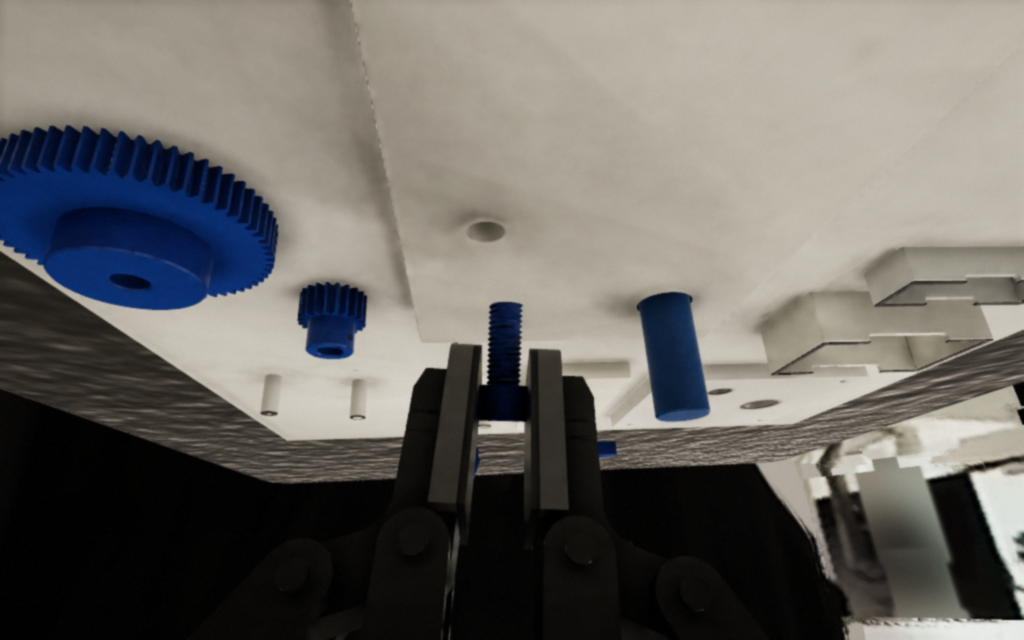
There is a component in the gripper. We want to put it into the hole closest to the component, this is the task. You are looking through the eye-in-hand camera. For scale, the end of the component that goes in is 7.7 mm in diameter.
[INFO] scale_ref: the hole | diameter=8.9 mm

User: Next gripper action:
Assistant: Swing the component's tail end 4° to the right and 13° nearer to the camera, pivoting on its leading end. Shift the component 4.1 mm to the left and 4.1 mm nearer to the camera. Then push it straight in.
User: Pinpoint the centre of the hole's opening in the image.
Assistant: [485, 233]
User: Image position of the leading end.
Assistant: [506, 304]
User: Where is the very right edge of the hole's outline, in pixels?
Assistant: [504, 232]
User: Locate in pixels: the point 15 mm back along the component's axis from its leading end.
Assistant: [504, 369]
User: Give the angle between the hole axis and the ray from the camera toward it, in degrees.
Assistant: 58
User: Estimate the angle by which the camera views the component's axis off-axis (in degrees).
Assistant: 79
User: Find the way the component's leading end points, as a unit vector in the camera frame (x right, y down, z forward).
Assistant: [0.03, -0.98, 0.17]
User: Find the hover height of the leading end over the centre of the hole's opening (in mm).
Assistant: 17.0
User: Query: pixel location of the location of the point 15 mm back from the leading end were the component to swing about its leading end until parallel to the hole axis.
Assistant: [509, 366]
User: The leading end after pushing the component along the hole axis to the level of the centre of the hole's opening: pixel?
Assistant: [503, 241]
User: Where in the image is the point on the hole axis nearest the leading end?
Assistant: [487, 298]
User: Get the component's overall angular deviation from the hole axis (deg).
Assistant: 14
